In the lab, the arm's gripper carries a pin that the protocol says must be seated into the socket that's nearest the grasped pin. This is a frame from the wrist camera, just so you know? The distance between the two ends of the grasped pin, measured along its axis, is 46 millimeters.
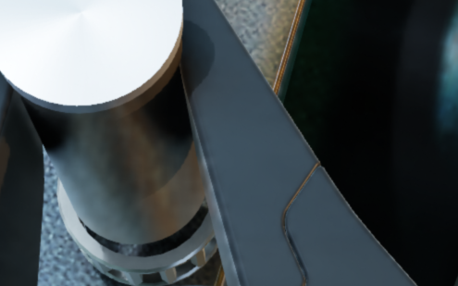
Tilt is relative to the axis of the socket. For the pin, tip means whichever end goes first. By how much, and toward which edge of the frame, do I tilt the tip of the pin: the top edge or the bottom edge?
9° toward the top edge
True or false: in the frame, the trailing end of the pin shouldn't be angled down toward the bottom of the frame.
False
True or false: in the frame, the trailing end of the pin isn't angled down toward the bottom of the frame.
True
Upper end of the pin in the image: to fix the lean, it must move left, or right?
right
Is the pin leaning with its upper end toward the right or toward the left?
Its upper end is leaning toward the left.
